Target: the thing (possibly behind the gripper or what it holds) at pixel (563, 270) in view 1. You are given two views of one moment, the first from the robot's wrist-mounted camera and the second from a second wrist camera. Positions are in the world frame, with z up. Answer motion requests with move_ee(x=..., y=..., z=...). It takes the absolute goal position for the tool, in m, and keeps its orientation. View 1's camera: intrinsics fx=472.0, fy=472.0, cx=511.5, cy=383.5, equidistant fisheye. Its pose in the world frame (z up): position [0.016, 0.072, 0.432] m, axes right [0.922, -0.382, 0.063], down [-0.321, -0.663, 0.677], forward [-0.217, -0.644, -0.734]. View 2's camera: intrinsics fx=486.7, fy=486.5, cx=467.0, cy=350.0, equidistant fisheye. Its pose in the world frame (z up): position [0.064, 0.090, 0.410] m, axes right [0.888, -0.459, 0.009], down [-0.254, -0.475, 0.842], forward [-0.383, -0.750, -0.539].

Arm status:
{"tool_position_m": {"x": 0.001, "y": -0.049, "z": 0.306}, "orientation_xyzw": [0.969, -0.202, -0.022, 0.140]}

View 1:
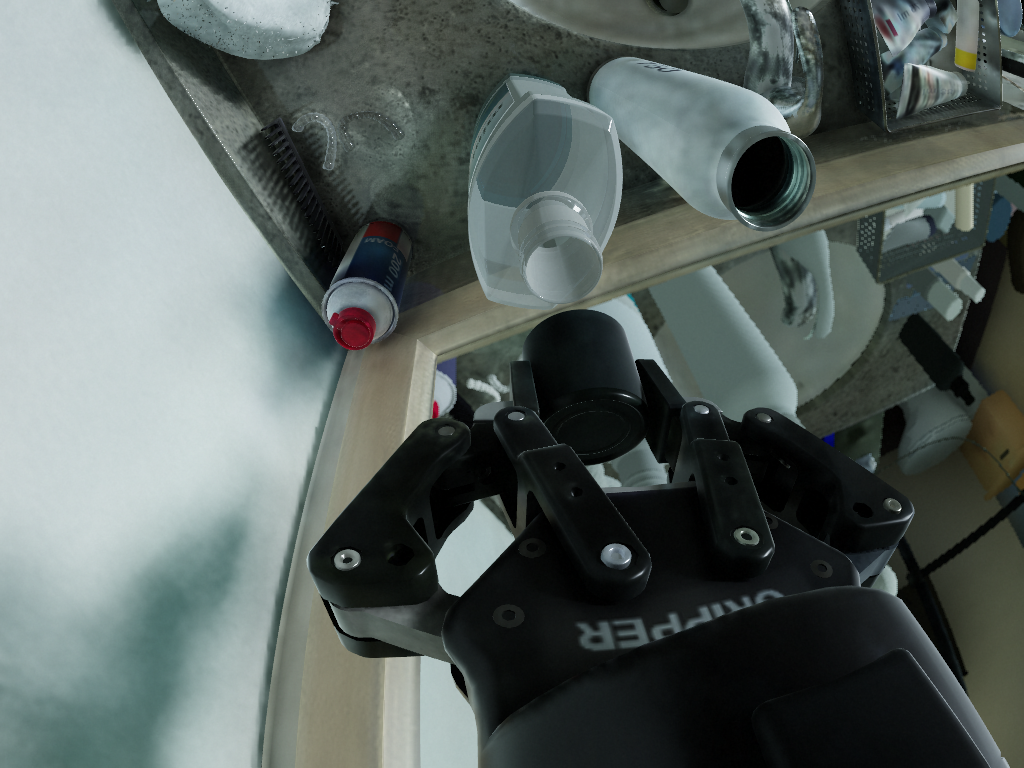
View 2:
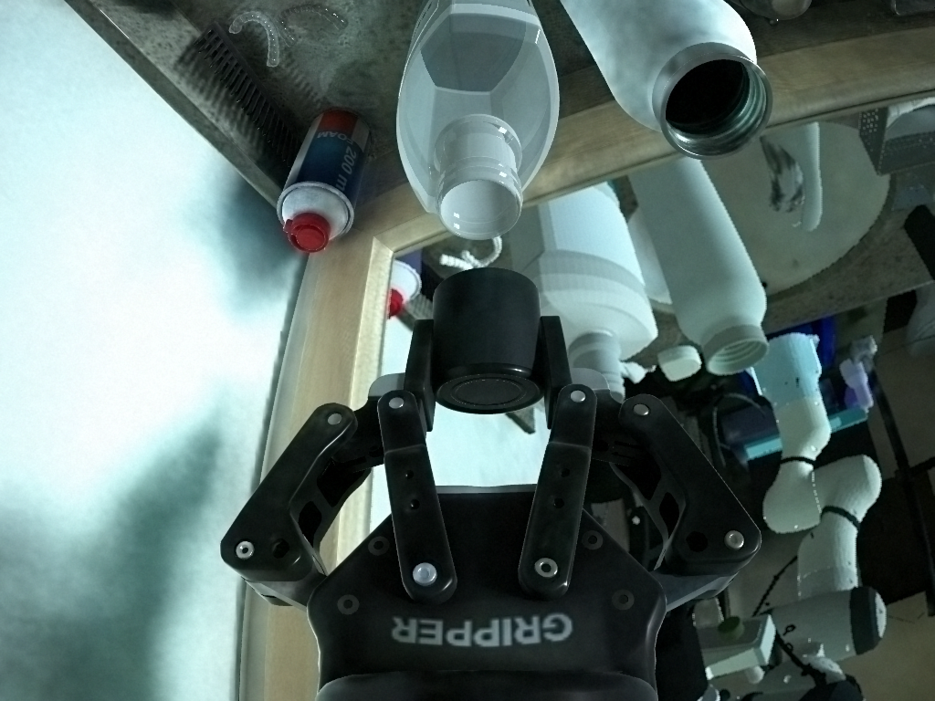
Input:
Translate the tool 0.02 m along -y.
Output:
move_ee(x=0.001, y=-0.069, z=0.306)
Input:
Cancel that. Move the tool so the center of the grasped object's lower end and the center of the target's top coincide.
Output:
move_ee(x=0.007, y=-0.033, z=0.273)
